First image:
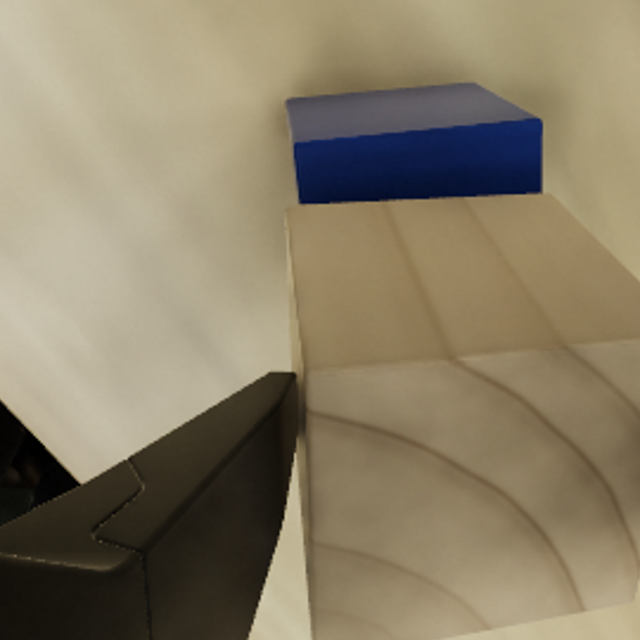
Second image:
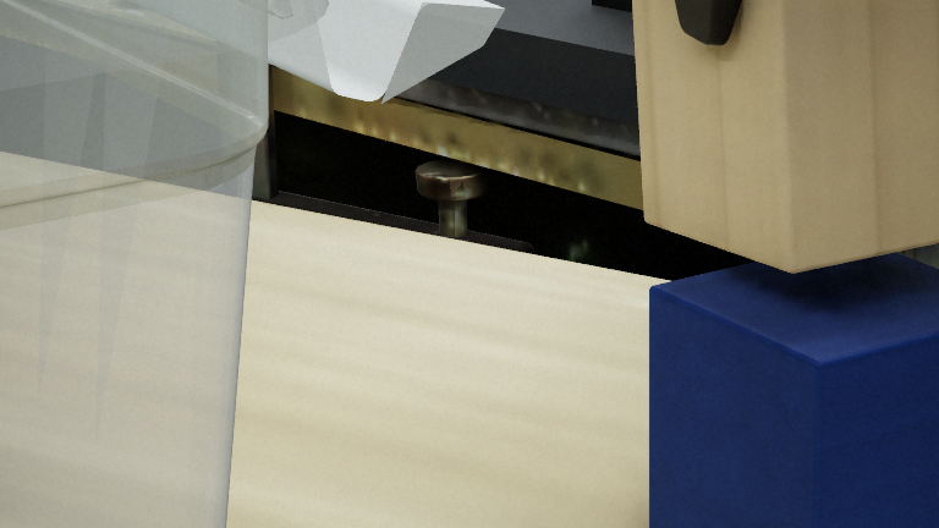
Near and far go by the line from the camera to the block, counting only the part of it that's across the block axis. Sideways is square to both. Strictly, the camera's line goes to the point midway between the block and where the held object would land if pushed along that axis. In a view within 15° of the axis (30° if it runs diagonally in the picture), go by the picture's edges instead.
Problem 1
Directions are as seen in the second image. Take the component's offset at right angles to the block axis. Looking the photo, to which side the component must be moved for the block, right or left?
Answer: Right
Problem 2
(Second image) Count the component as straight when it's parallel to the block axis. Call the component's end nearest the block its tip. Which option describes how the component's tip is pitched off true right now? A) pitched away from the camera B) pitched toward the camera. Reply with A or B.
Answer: B
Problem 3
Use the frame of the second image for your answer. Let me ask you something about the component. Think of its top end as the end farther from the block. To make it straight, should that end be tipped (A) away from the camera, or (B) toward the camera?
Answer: B
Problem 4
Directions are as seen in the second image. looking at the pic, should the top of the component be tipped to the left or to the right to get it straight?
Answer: right
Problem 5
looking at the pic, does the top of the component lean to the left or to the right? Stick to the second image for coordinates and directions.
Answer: left
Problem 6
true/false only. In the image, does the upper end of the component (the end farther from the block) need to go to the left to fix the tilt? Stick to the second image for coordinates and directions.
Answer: false
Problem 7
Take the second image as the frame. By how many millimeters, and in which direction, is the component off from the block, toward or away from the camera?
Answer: 10 mm away from the camera
